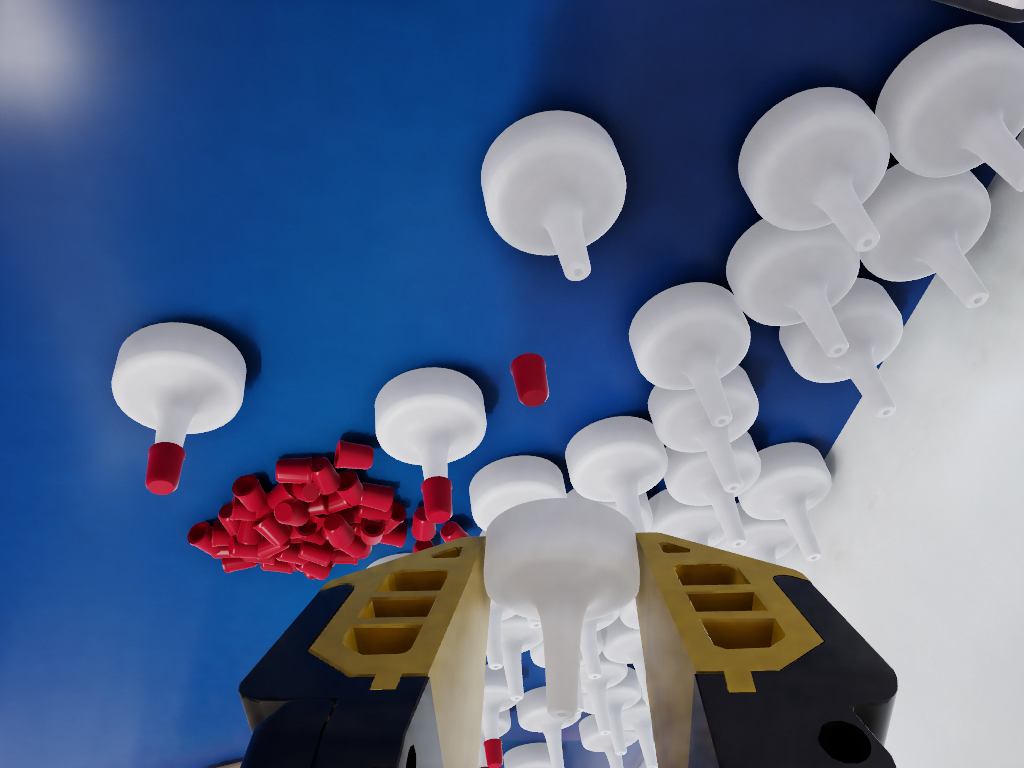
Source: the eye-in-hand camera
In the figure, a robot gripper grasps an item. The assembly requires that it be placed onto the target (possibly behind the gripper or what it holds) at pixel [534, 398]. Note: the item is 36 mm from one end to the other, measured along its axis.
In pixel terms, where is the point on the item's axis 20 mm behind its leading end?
(561, 630)

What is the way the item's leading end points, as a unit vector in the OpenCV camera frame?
[0.03, -0.75, 0.66]

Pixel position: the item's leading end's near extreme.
(552, 497)

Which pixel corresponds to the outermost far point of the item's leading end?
(568, 577)

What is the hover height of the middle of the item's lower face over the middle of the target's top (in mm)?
32.9

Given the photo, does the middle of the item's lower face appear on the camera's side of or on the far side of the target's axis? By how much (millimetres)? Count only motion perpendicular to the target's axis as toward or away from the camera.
8.1 mm to the far side

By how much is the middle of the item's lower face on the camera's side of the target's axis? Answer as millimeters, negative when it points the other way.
-8.1

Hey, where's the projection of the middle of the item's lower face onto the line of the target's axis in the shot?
(558, 519)

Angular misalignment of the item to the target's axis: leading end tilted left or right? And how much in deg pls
10° right

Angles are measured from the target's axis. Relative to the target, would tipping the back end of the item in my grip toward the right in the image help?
Yes

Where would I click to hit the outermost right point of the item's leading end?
(638, 536)

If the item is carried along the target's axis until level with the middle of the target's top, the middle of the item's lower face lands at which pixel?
(537, 420)

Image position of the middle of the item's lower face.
(561, 540)
